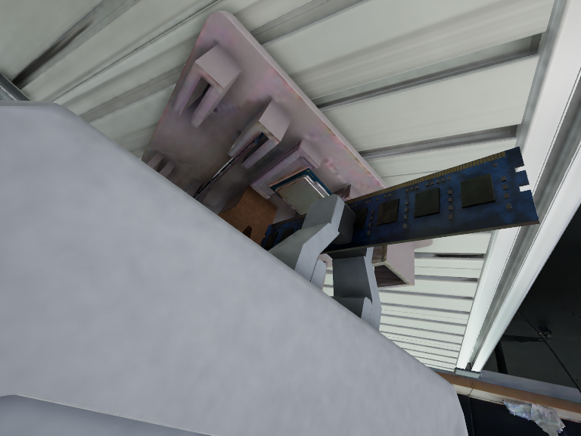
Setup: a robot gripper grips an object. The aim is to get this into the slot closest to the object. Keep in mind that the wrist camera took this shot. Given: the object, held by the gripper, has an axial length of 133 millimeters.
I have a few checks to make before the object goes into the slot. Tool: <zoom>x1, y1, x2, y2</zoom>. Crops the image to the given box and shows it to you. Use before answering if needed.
<zoom>220, 130, 440, 350</zoom>
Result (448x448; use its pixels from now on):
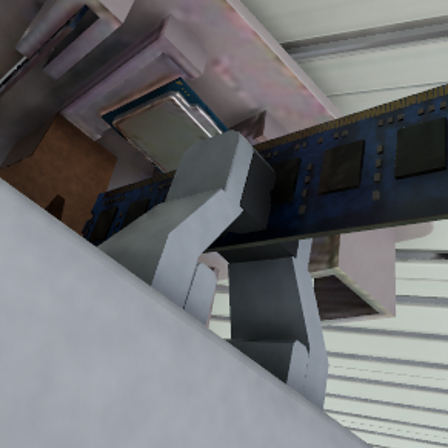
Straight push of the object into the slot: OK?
Not yet. Tilt the object's rear end 5 degrees toward the top of the picture, pivoting on its leading end. Shift the object 3.9 mm toward the top of the picture and 2.8 mm toward the viewer. Then guide it straight in.
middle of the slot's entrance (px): (43, 236)
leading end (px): (83, 231)
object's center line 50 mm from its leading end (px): (194, 205)
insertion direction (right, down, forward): [-0.65, 0.30, 0.70]
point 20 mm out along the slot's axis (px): (74, 222)
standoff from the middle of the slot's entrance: 19.5 mm
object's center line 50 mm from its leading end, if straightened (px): (191, 187)
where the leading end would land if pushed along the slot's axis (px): (53, 243)
